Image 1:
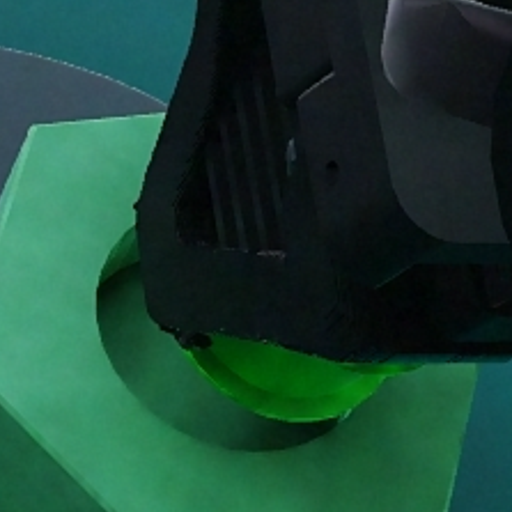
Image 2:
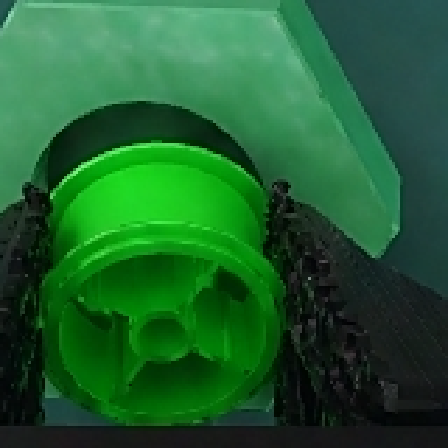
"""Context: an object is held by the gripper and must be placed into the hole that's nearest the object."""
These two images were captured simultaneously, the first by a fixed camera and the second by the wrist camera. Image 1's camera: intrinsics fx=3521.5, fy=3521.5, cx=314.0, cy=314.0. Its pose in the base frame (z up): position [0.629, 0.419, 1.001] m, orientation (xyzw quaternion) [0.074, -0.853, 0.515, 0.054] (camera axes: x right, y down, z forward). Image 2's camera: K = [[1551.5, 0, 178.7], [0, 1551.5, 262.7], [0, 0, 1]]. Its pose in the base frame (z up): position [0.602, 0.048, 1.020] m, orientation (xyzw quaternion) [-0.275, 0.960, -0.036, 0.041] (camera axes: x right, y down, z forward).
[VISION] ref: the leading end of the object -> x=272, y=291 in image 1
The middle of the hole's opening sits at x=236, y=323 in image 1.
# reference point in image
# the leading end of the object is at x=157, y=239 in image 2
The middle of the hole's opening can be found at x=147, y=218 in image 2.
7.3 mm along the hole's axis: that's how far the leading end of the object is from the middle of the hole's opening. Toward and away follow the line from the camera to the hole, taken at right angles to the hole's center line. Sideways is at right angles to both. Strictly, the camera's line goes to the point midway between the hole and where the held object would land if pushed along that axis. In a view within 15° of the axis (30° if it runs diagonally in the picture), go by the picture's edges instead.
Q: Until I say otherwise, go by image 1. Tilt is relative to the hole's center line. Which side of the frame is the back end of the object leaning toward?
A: Right
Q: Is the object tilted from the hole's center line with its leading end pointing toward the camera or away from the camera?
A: away
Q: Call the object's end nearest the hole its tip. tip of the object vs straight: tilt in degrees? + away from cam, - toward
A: +2°
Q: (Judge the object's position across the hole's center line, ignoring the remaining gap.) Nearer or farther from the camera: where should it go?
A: nearer
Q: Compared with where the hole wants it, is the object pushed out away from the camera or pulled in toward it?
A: Pushed out
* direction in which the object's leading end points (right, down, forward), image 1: [-0.51, 0.33, 0.80]
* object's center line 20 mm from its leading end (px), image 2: x=162, y=329
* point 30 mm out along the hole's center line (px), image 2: x=110, y=310
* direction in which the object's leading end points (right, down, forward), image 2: [-0.04, -0.60, 0.80]
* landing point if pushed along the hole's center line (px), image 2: x=165, y=219
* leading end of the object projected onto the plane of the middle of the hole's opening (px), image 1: x=255, y=321
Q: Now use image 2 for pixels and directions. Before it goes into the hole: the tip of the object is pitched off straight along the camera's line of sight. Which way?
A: Toward the lens
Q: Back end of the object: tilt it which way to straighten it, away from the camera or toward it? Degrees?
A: Toward the camera, 8°
